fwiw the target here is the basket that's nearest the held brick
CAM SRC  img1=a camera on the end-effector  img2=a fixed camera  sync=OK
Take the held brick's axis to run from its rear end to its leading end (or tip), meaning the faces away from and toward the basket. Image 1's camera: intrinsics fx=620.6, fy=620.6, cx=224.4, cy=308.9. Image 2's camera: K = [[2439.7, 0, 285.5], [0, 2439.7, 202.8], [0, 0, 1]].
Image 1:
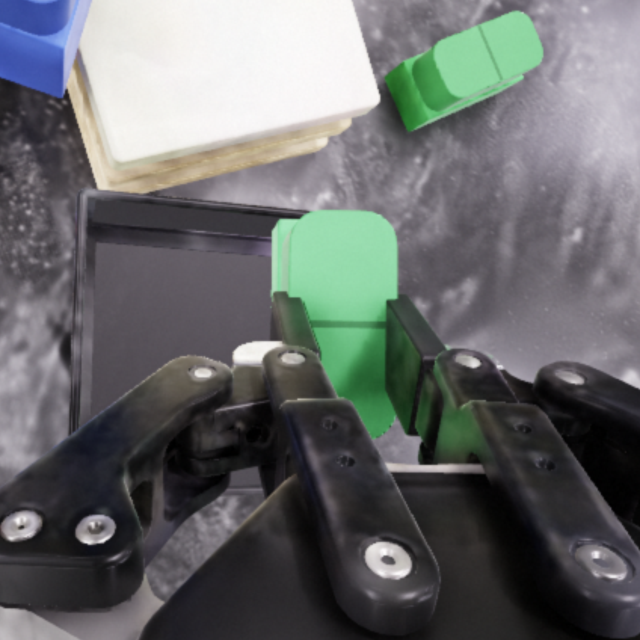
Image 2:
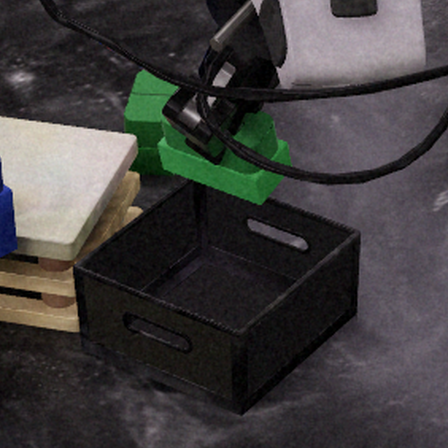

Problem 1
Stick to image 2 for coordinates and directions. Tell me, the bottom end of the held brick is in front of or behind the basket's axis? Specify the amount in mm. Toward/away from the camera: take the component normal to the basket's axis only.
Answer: behind, 21 mm
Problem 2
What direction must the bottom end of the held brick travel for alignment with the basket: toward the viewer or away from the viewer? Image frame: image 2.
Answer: toward
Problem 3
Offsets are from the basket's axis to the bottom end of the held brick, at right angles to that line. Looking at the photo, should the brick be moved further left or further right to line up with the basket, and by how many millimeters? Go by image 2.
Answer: Further left, 6 mm
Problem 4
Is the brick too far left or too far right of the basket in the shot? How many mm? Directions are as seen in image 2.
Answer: Right, 6 mm
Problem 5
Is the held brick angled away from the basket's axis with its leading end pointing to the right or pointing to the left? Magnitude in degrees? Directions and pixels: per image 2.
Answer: right, 8 degrees
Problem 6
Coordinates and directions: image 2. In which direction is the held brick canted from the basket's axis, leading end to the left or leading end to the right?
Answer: right
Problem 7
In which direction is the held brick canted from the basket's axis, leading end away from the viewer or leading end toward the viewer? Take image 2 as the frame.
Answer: away
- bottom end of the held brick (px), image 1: x=318, y=327
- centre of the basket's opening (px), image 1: x=226, y=347
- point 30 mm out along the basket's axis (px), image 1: x=251, y=348
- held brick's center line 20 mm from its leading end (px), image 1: x=330, y=326
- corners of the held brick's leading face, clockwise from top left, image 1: x=272, y=229, x=366, y=231, x=366, y=426, x=269, y=425
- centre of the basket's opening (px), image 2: x=218, y=248
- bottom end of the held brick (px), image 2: x=227, y=168
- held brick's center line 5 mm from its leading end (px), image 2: x=226, y=161
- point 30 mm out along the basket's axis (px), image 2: x=216, y=201
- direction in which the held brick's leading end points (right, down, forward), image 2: [0.14, 0.69, 0.71]
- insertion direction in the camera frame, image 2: [0.02, 0.83, 0.56]
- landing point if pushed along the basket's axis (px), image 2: x=229, y=225
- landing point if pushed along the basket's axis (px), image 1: x=279, y=330
